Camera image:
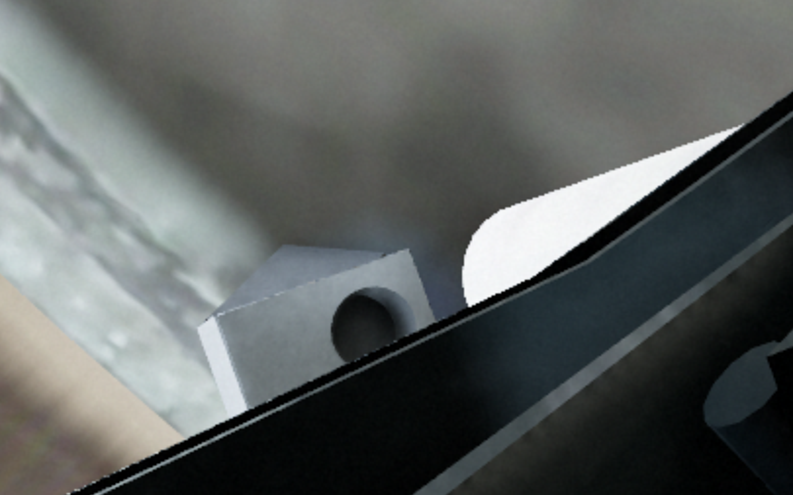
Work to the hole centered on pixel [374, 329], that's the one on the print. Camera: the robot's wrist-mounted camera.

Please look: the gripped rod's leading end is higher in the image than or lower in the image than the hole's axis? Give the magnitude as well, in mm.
5.6 mm lower

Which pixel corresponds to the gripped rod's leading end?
(532, 277)

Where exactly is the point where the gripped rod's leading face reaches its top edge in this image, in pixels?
(535, 204)

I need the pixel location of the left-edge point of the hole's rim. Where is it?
(330, 326)

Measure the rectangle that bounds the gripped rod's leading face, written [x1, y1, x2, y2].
[460, 204, 599, 353]

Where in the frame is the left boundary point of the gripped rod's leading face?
(460, 271)

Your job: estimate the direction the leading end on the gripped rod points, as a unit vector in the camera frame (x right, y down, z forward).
[-0.48, 0.19, 0.86]

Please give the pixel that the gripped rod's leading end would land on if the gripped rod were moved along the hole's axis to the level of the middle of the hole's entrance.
(316, 345)

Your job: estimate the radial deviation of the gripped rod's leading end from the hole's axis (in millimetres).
17.7
